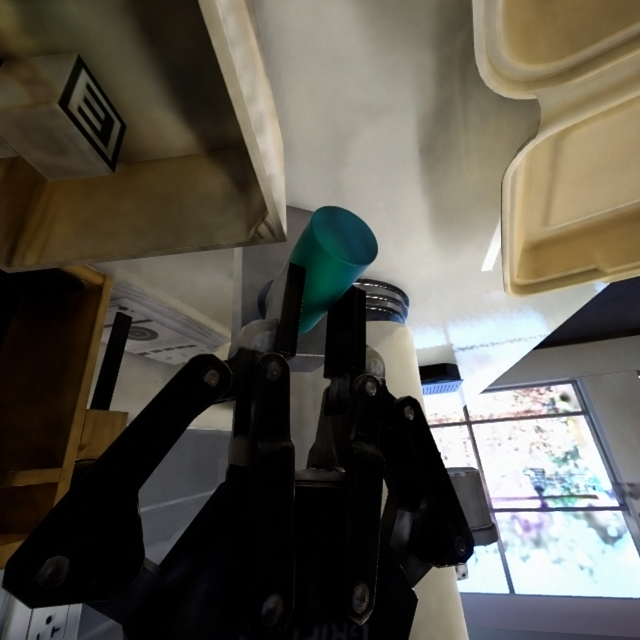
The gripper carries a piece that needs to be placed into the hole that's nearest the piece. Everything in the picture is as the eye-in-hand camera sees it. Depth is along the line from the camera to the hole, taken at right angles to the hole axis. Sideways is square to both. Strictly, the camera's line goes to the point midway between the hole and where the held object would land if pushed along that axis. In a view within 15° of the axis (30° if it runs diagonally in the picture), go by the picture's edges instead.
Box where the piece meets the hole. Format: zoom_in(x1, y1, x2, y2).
zoom_in(200, 230, 380, 410)
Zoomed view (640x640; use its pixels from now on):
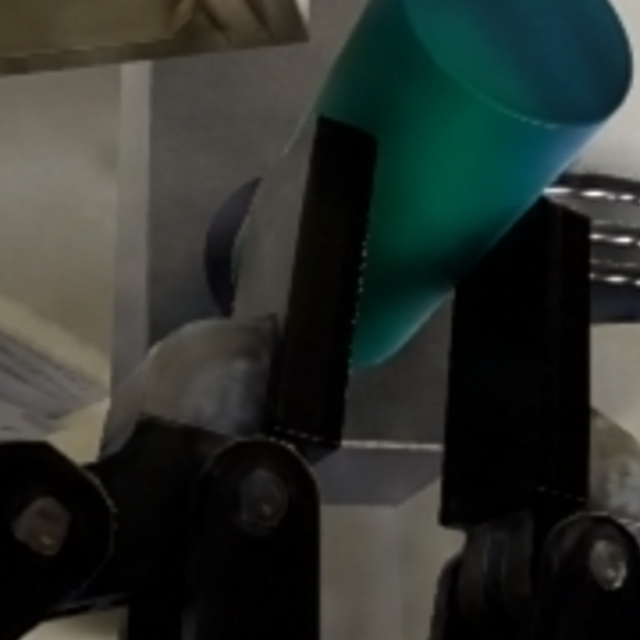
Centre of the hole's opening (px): (315, 268)
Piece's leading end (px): (326, 281)
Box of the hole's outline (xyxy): [204, 170, 419, 372]
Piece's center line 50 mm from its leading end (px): (481, 65)
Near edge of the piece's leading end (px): (277, 349)
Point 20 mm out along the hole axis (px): (358, 208)
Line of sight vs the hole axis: 31°
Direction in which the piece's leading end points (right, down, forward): [-0.42, 0.46, 0.78]
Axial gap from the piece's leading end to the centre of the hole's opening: 8 mm
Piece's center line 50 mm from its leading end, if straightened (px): (466, 94)
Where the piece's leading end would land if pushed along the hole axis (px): (311, 302)

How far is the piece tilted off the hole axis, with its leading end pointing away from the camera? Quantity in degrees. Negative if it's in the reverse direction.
-6

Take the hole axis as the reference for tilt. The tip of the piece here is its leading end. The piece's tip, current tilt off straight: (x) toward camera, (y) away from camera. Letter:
x

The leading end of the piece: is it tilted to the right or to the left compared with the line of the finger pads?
Right

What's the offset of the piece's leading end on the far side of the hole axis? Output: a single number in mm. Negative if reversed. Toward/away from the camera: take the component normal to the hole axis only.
-5

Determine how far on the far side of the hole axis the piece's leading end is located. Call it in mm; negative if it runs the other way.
-5
